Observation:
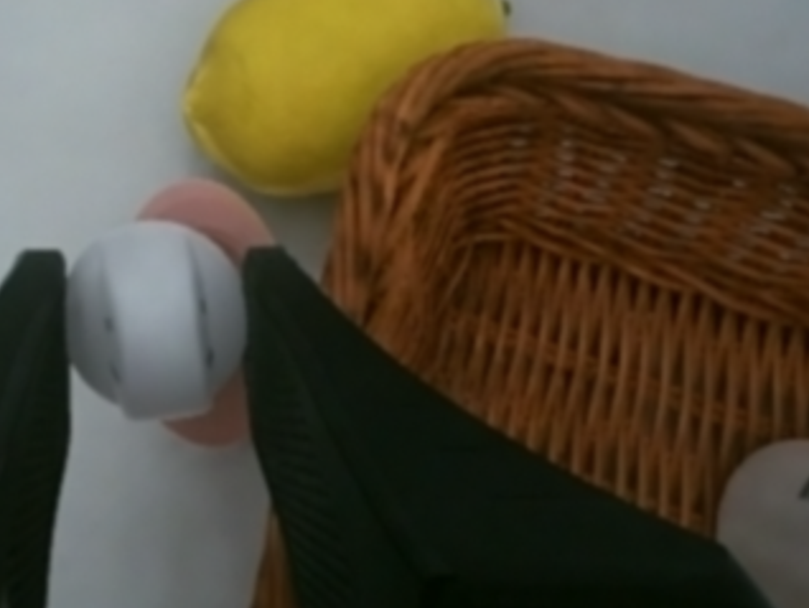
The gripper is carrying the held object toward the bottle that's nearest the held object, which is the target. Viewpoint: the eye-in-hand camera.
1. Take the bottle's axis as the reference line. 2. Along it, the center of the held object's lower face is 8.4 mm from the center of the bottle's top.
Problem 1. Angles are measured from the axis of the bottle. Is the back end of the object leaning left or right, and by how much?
Right, 4.9°
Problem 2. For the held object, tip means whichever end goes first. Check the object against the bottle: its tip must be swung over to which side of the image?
Right
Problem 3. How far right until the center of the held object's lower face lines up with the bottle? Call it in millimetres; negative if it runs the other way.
8.6
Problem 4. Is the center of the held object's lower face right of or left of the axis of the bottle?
Left
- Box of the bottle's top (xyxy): [147, 217, 264, 333]
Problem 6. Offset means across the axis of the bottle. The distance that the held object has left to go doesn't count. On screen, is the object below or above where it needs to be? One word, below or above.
below
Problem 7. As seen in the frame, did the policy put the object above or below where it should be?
Below
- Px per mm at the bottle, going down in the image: 6.1
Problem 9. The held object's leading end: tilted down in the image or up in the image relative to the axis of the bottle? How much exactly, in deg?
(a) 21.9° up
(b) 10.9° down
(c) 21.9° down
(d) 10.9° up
a
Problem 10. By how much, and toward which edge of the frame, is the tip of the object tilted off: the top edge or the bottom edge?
21.9° toward the top edge
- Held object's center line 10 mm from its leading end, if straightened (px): [150, 303]
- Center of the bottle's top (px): [205, 274]
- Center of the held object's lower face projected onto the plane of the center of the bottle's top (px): [153, 315]
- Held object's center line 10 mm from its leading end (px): [156, 330]
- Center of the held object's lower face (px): [152, 310]
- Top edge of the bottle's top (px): [202, 217]
